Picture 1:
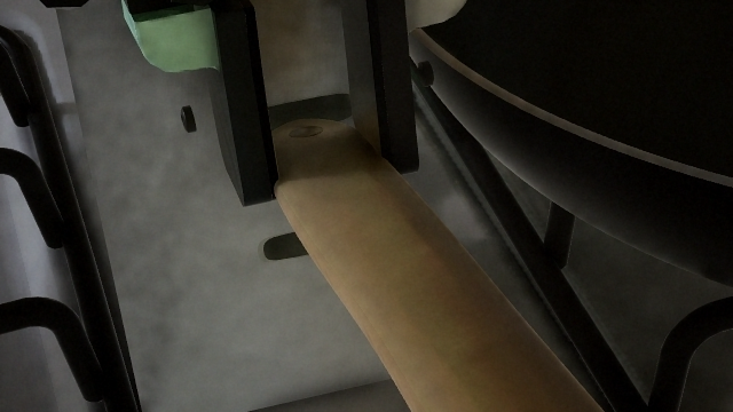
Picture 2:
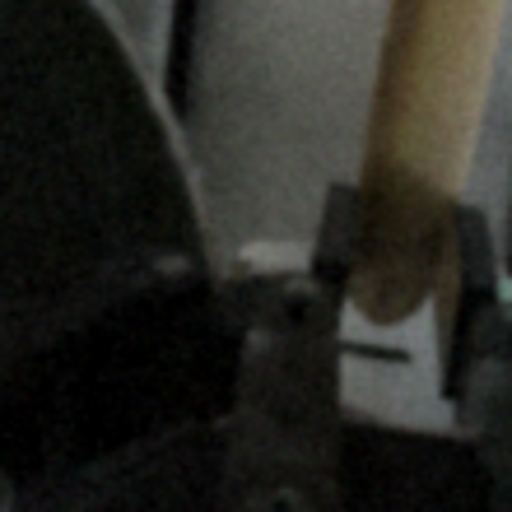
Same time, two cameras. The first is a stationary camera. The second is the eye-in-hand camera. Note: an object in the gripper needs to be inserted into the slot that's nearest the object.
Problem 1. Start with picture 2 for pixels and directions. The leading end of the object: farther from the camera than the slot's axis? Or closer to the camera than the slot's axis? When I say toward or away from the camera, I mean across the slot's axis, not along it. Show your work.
Picture 2: leading end at [381, 317], slot at [363, 350]
Picture 1: leading end at [298, 133], slot at [301, 114]
Let g be the gap along the axis, d the offset away from picture 2's camera, and s the offset to the right in picture 2
s ≈ 2.5 mm
In picture 2 it looks 7.1 mm out along the axis: 0.93 g + 0.37 d = 7.1
In picture 1 it looks 3.1 mm out along the axis: 0.61 g + 0.76 d - 0.22 s = 3.1
Solving: g = 8.4 mm, d = -1.9 mm
Final answer: Closer

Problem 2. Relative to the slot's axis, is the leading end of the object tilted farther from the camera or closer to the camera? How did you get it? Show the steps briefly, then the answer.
If it were straight, the object would be seen about 70° from end-on
It's seen about 49° from end-on
Its rear end leans 70 - 49 = 21° closer to the camera, so its leading end points farther from the camera
Final answer: Farther
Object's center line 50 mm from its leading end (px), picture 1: [360, 212]
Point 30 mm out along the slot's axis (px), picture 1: [339, 209]
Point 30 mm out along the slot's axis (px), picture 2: [389, 213]
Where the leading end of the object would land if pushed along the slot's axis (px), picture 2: [374, 356]
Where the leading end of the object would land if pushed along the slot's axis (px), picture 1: [289, 108]

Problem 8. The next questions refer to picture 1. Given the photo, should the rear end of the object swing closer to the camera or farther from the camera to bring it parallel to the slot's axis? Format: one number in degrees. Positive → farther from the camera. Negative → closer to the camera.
+20
